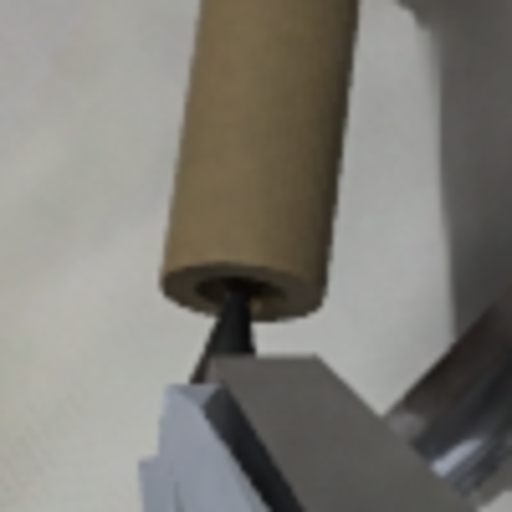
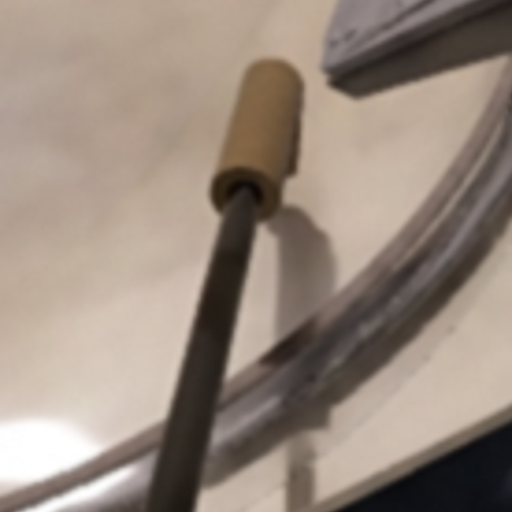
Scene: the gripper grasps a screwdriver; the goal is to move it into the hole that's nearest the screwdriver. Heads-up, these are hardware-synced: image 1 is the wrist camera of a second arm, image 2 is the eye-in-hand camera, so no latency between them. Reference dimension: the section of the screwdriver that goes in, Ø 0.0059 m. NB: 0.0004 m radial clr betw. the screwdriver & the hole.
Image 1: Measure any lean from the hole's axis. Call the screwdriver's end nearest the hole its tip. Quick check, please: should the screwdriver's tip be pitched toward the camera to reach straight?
Yes

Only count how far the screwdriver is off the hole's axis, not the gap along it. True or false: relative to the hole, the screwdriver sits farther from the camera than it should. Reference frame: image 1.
False

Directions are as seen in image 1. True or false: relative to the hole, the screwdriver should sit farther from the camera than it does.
True
